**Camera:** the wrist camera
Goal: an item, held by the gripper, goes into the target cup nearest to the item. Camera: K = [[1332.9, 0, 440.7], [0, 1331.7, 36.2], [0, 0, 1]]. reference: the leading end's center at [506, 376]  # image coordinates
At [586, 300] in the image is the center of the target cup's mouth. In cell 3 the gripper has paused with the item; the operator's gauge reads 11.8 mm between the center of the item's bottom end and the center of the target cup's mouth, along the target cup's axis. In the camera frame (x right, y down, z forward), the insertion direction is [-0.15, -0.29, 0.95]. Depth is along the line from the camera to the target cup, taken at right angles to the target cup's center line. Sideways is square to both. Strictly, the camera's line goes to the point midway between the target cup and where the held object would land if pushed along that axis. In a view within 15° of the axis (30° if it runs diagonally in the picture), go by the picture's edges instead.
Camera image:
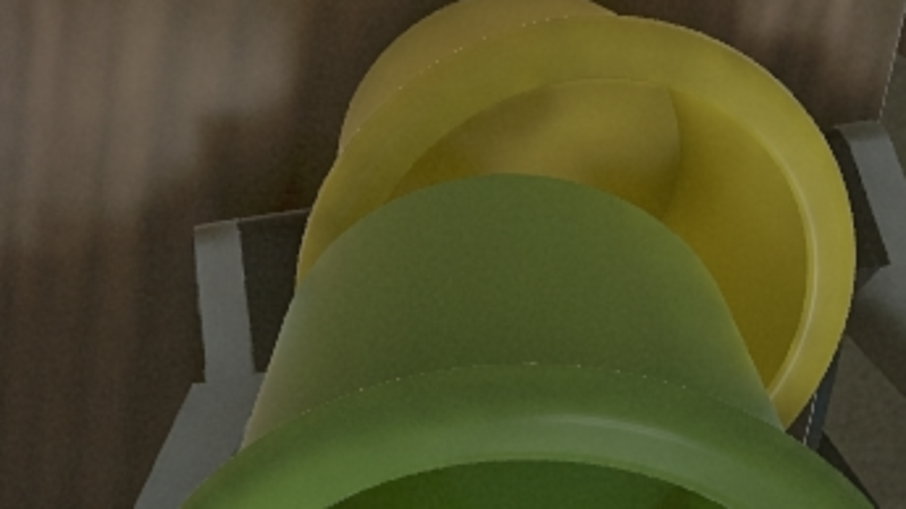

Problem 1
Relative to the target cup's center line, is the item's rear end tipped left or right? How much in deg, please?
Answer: 10° left
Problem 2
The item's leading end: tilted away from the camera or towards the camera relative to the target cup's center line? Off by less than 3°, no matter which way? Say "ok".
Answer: ok
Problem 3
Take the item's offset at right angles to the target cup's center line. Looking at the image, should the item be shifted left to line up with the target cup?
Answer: No
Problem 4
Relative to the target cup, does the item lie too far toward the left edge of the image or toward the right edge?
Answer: It lies too far toward the left edge.
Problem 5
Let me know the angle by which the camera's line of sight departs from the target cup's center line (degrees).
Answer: 32
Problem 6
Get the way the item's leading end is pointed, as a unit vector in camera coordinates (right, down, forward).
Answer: [0.02, -0.36, 0.93]
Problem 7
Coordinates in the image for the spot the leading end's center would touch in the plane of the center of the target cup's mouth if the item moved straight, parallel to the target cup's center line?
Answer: [482, 310]
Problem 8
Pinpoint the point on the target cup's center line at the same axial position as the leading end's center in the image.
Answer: [620, 364]
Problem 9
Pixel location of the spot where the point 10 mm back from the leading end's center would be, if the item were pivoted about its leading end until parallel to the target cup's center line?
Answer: [531, 444]
